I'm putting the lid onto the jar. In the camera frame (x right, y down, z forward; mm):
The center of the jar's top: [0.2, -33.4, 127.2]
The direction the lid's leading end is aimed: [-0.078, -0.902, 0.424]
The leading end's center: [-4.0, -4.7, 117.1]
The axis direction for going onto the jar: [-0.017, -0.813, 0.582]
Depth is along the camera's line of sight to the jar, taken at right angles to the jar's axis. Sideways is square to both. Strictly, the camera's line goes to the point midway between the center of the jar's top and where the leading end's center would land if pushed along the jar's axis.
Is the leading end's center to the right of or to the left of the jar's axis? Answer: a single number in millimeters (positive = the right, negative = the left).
-4.7
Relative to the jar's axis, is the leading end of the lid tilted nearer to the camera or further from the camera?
nearer
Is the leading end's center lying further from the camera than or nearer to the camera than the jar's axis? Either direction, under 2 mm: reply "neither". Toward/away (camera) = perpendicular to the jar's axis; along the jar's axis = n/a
further
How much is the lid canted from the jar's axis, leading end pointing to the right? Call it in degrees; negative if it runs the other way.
-3.5
